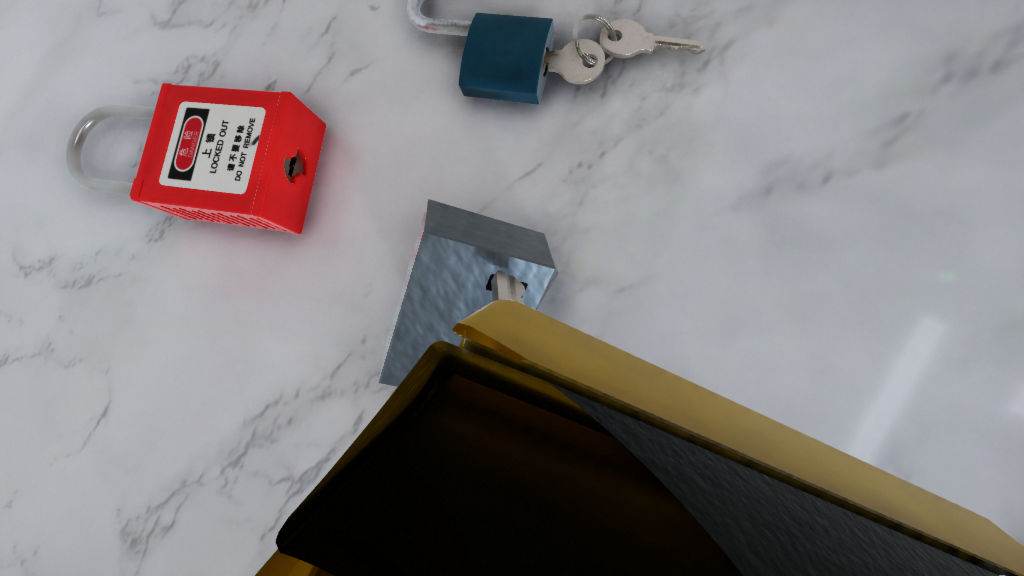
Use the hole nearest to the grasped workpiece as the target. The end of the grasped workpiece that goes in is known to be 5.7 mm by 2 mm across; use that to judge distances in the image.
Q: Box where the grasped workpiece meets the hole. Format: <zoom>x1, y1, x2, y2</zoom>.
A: <zoom>440, 220, 550, 330</zoom>
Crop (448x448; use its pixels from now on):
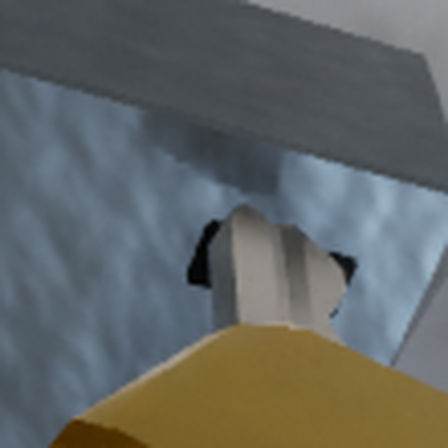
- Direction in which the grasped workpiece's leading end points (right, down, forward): [-0.08, -0.55, 0.83]

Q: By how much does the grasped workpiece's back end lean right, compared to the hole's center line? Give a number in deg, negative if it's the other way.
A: -1
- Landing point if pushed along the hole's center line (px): (262, 202)
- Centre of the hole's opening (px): (271, 270)
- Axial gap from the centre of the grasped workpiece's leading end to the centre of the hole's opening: 2.0 mm
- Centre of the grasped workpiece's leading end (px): (265, 226)
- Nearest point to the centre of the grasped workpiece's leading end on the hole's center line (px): (274, 294)

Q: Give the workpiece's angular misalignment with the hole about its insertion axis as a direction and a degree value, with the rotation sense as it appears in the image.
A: clockwise 7 deg
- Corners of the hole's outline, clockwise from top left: (208, 218), (360, 258), (332, 321), (182, 282)

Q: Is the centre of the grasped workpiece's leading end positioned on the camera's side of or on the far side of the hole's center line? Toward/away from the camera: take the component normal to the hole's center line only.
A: Camera's side

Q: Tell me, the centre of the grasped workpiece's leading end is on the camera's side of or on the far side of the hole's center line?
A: Camera's side
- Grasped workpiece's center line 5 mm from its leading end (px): (273, 289)
